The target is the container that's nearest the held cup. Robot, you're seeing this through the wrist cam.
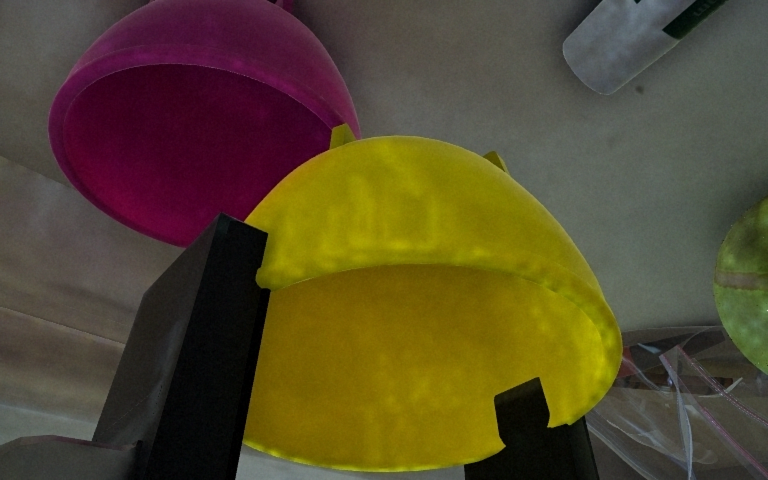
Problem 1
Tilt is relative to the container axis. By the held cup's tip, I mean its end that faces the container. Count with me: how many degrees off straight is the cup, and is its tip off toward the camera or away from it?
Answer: 9 degrees, away from the camera.
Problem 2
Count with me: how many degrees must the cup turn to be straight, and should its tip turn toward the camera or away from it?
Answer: 9 degrees, toward the camera.
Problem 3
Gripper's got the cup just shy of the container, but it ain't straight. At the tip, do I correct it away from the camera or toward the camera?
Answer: Toward
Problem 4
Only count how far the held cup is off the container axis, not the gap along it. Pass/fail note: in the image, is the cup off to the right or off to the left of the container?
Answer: Off to the right
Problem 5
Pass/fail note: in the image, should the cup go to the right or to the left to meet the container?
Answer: To the left
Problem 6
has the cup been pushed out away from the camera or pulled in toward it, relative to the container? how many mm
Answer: pulled in toward the camera, 9.2 mm
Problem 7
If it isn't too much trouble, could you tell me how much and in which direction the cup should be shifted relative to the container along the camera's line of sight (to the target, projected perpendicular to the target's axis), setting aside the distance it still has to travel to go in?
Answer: 9.2 mm away from the camera
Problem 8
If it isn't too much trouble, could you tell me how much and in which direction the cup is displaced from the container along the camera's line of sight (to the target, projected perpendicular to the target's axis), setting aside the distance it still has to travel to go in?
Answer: 9.2 mm toward the camera
